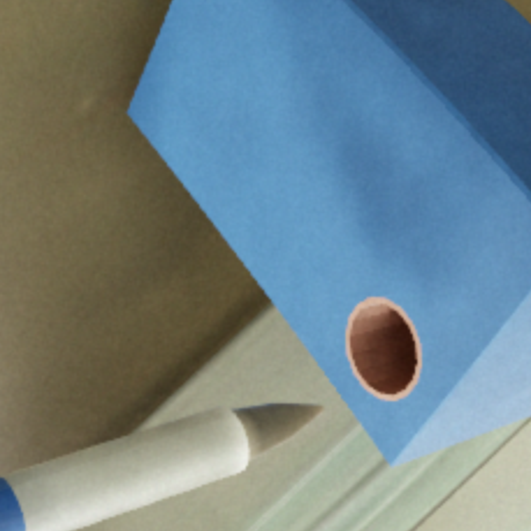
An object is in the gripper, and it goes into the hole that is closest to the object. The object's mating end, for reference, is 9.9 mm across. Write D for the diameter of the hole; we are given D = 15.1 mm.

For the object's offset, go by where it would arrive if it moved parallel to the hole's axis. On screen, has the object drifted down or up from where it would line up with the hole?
Down
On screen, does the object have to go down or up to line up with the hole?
Up
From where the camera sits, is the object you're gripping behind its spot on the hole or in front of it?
In front
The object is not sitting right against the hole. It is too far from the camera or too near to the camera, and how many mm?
Too near to the camera, by 3.7 mm.
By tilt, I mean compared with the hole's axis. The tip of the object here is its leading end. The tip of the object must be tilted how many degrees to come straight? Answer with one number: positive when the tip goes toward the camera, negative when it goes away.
-8°
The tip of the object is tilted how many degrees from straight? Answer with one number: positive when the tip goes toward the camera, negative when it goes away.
+8°
